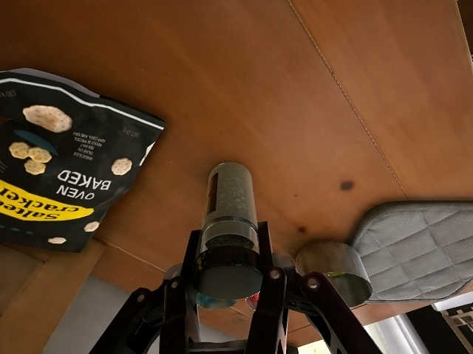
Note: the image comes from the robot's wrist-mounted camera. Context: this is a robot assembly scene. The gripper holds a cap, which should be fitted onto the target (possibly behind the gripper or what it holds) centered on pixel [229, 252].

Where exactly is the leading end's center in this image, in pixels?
(229, 265)
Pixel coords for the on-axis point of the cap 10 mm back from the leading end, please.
(229, 280)
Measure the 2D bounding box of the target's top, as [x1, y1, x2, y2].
[200, 232, 258, 269]
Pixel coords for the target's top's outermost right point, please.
(258, 252)
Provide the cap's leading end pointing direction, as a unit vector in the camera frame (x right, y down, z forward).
[-0.02, -0.63, 0.78]
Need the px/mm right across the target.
1.4
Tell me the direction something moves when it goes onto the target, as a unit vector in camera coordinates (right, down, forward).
[-0.01, -0.57, 0.82]
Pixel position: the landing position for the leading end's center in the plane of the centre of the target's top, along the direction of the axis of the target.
(229, 249)
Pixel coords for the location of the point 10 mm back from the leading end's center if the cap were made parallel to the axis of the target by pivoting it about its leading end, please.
(229, 280)
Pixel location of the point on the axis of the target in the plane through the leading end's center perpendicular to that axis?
(229, 267)
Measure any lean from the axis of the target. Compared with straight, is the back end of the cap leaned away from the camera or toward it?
Away from the camera
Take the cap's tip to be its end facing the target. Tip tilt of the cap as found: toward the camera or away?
As found, the tip is tilted 4° toward the camera.
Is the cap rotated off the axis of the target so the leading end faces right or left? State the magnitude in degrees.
0°
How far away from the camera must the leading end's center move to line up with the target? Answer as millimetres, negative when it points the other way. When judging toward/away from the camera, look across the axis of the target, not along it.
3
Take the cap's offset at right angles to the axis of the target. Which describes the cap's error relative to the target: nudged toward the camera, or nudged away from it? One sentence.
It's nudged toward the camera.
